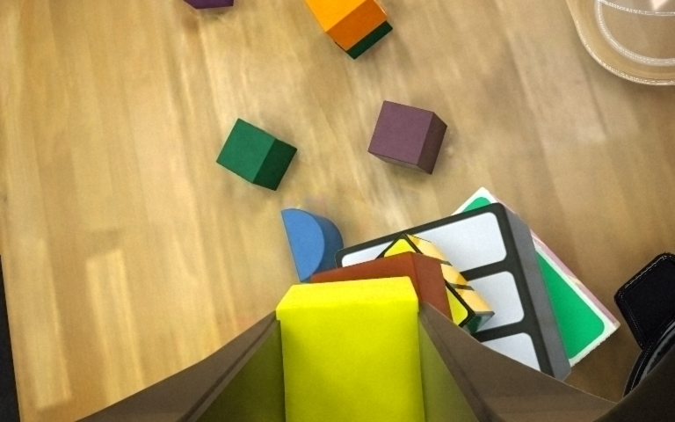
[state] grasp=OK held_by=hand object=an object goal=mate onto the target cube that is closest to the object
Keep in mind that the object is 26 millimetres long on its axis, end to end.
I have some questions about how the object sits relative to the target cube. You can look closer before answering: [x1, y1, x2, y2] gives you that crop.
[210, 152, 480, 422]
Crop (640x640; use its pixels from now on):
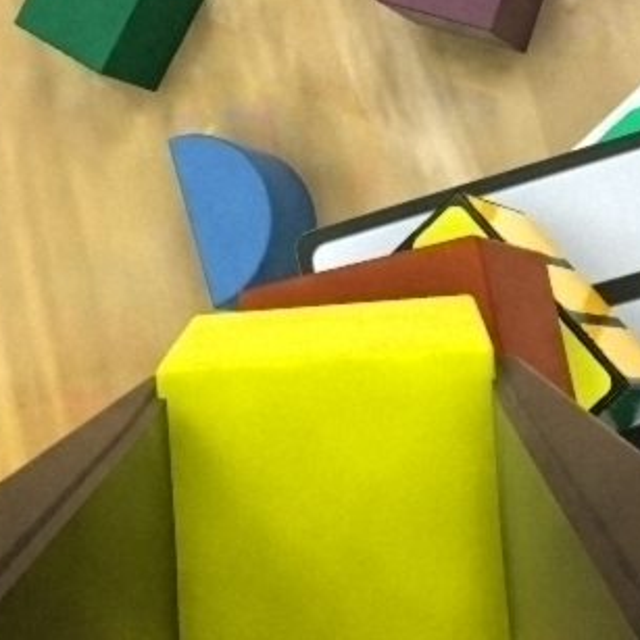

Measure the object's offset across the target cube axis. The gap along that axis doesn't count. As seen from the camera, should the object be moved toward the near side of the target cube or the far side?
near

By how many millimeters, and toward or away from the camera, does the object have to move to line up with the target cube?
0.9 mm toward the camera.

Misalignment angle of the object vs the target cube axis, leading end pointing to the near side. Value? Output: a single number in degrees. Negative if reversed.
-19.4

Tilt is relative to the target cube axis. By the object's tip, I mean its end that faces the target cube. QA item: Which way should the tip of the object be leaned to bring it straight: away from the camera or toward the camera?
The tip should be leaned 19.4° toward the camera.

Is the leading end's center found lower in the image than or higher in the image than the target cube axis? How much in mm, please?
4.3 mm lower

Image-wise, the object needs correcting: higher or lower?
Higher

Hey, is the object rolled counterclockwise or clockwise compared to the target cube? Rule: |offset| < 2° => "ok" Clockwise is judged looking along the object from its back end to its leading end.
Clockwise

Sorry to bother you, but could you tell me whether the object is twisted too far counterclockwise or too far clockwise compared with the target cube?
Clockwise
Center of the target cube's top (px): (377, 393)
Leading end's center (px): (343, 443)
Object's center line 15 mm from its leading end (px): (340, 486)
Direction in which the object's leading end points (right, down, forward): [0.05, -0.05, 1.00]
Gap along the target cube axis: 7.2 mm
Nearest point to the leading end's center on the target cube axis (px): (349, 394)
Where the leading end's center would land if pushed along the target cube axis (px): (371, 440)
